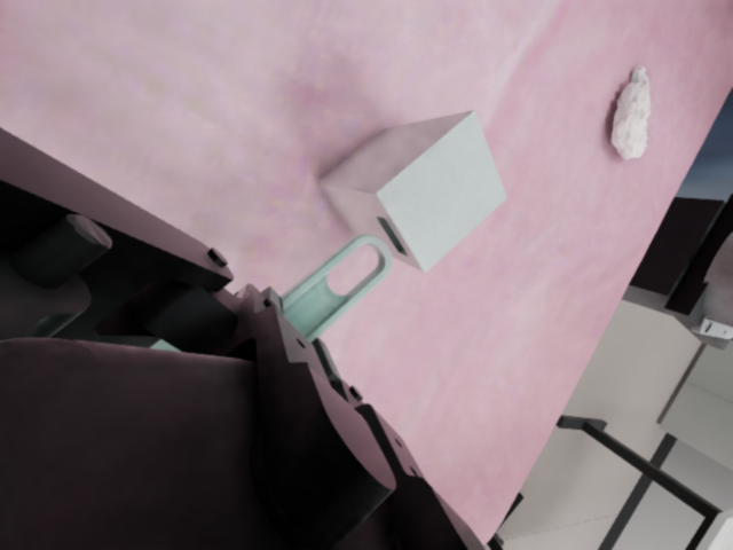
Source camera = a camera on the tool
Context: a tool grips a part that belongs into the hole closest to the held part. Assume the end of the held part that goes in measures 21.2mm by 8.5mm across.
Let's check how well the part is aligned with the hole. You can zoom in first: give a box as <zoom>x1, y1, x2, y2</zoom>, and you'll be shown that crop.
<zoom>250, 150, 470, 370</zoom>
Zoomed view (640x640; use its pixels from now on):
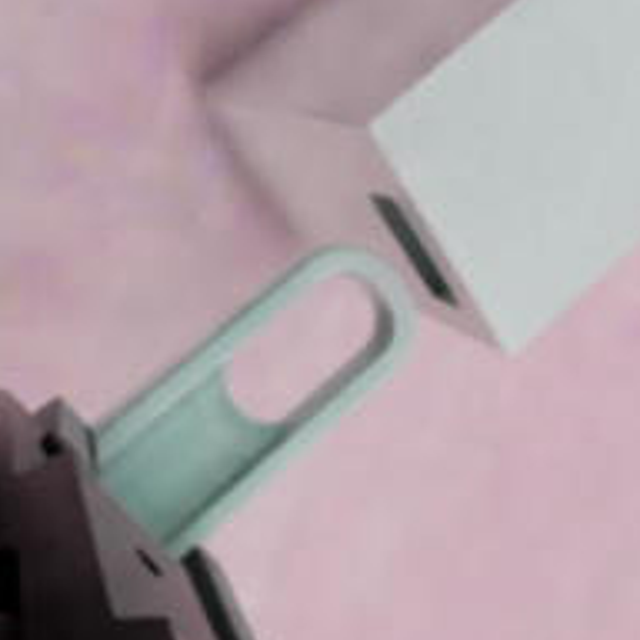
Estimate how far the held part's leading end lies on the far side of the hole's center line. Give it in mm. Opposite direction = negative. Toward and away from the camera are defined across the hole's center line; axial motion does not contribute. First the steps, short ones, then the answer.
Leading end at [390, 273], hole at [414, 251]
Gap along the axis ≈ 6.8 mm
Pushed straight in, it lands at [425, 242]
Its miss has a component of 13.2 px closer to the camera
Scale that way ≈ 1.92 px/mm
Offset = 13.2 / 1.92 = 6.9 mm
Answer: -6.9
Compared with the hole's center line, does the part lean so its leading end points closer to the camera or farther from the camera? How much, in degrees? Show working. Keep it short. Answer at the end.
If it were straight, the part would be seen about 76° from end-on
It's seen about 77° from end-on
Its tail end leans 77 - 76 = 1° farther from the camera, so its leading end points closer to the camera
Answer: Closer, 1°
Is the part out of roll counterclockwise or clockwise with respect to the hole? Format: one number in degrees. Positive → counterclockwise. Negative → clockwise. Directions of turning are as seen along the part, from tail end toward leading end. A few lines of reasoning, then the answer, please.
Across its leading end, its midline runs from [366, 241] to [413, 303]
Matched to the hole, that would run from [370, 242] to [409, 302]
So it's rolled about 12° counterclockwise
Answer: 12
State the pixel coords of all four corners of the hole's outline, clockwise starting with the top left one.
[364, 190], [393, 199], [464, 311], [433, 296]
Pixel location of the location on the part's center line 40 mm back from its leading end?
[176, 457]
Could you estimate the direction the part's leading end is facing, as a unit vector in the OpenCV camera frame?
[0.75, -0.65, 0.12]
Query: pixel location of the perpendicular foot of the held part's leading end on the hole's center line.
[381, 280]
